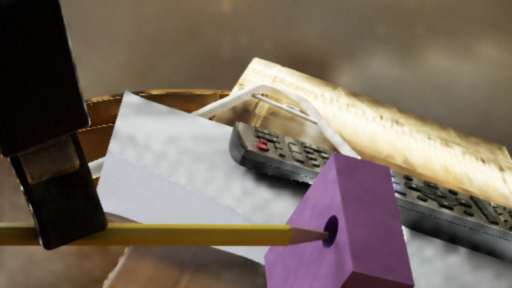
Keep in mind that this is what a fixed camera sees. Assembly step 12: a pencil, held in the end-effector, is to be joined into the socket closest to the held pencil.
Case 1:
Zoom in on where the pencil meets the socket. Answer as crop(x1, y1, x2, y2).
crop(260, 170, 370, 280)
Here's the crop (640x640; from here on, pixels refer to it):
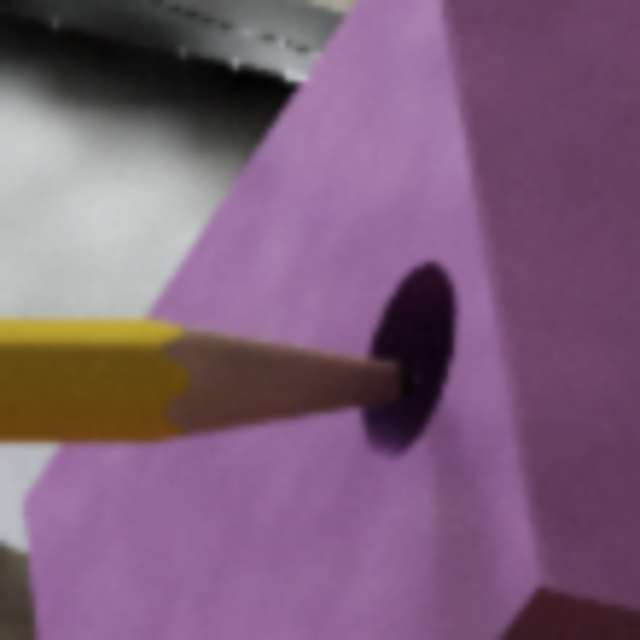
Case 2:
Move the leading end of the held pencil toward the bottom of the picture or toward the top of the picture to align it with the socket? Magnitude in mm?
1.1 mm up
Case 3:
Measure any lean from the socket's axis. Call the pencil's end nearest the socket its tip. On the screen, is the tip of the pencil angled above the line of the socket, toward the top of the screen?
Yes
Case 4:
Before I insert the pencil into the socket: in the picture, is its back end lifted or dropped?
Dropped
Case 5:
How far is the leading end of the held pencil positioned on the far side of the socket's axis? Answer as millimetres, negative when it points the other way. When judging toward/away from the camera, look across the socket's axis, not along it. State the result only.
-5.2
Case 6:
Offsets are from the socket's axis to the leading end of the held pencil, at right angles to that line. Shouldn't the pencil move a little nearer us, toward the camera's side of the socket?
No
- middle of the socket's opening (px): (409, 361)
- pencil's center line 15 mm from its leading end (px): (182, 382)
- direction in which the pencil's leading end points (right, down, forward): [0.95, 0.02, 0.32]
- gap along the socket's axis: 1.4 mm
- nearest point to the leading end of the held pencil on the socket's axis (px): (388, 356)
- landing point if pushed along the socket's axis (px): (439, 387)
